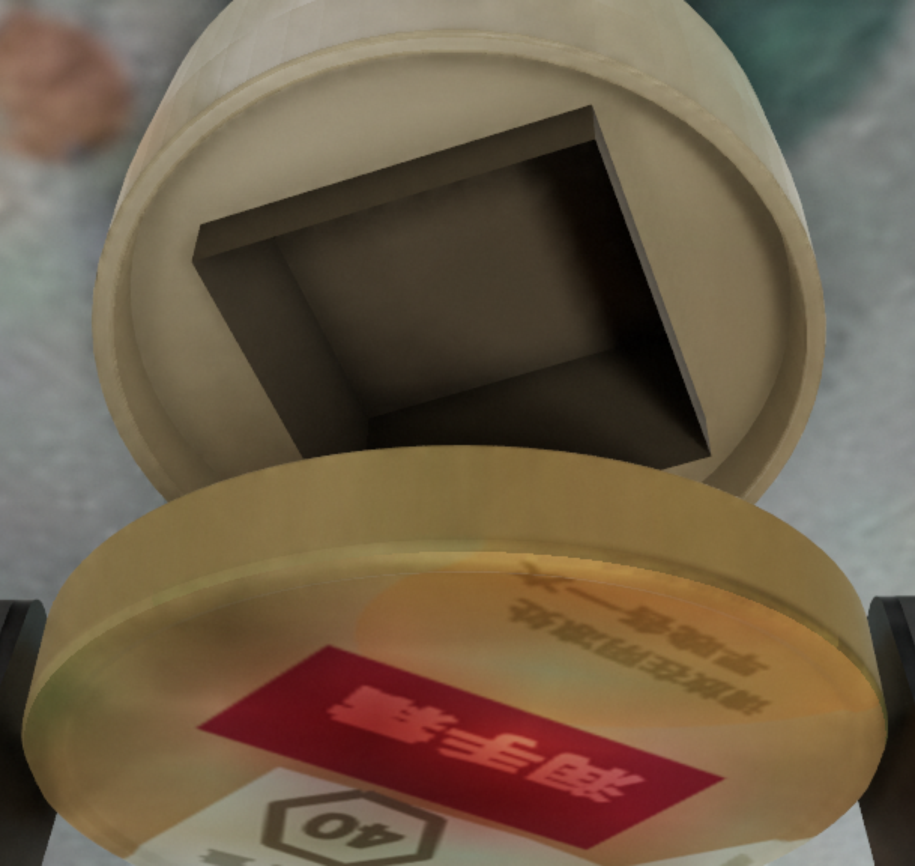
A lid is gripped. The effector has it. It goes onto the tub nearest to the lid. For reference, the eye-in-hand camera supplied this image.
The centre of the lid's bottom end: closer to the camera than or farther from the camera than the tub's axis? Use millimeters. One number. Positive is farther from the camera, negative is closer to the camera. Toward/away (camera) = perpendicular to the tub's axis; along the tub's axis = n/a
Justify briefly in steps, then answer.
Leading end at (465, 676), tub at (465, 366)
Gap along the axis ≈ 20.8 mm
Pushed straight on, it lands at (467, 524)
Its miss has a component of 157.6 px farther from the camera
Scale that way ≈ 7.94 px/mm
Offset = 157.6 / 7.94 = 19.8 mm
Answer: 19.8

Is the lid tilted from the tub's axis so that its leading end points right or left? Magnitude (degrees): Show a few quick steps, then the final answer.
Leading end at (465, 676)
10 mm back along its center line: (464, 777)
If it were straight, that would be at (464, 760)
The difference has a component of 0.4 px right
At about 11.46 px/mm, that's 0.4 / 11.46 = 0.0 mm
Its rear end leans asin(0.0 / 10) = 0° that way
Answer: 0 degrees

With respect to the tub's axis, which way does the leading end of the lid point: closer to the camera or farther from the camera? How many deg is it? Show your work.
Leading end at (465, 676)
10 mm back along its center line: (464, 777)
If it were straight, that would be at (464, 760)
The difference has a component of 19.8 px farther from the camera
At about 7.5 px/mm, that's 19.8 / 7.5 = 2.6 mm
Its rear end leans asin(2.6 / 10) = 15° that way, so its leading end points closer to the camera
Answer: Closer, 15 degrees
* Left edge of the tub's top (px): (88, 359)
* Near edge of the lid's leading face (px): (470, 441)
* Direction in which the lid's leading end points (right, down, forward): [-0.05, -0.81, 0.58]
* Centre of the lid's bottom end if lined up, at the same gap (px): (463, 514)
